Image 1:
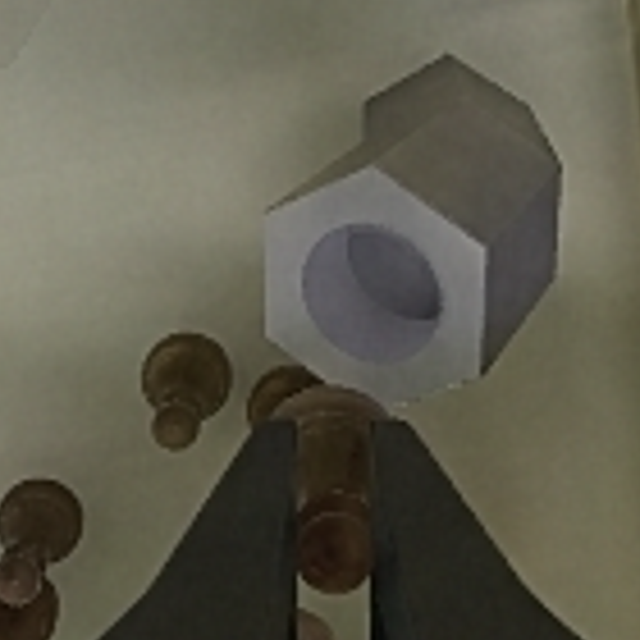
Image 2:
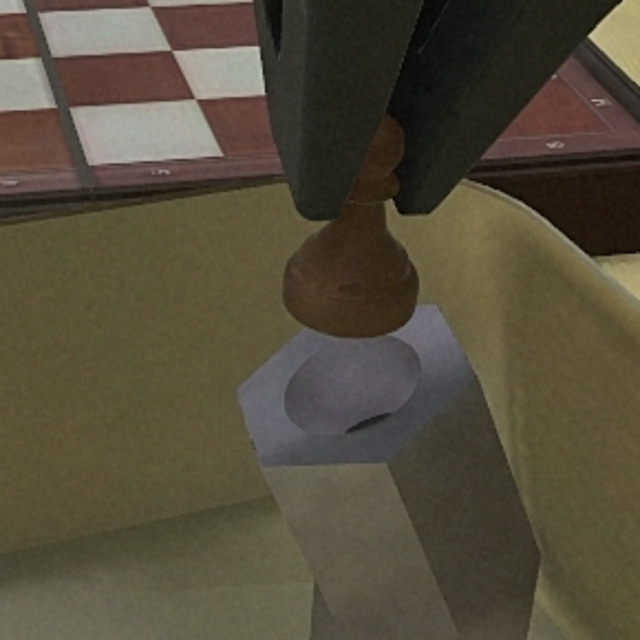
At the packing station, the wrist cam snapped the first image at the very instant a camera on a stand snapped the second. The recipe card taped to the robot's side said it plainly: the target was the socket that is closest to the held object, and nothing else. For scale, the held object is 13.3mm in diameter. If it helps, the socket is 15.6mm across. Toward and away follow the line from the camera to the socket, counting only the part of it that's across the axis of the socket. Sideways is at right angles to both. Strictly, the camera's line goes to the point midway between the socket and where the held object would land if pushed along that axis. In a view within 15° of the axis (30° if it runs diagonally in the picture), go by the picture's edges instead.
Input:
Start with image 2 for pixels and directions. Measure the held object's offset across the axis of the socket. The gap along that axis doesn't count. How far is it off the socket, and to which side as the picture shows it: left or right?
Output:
3 mm to the right

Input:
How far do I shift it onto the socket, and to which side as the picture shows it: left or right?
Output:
3 mm to the left

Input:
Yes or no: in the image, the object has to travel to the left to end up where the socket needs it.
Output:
Yes

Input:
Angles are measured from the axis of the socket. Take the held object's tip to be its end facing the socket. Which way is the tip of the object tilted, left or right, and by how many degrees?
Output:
Left, 23 degrees

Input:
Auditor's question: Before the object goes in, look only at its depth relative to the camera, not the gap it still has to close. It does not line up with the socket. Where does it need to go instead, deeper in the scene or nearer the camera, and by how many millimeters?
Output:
Deeper in the scene, 9 mm

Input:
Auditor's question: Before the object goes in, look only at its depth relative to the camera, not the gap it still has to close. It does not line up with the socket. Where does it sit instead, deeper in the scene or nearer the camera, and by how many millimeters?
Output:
Nearer the camera, 9 mm
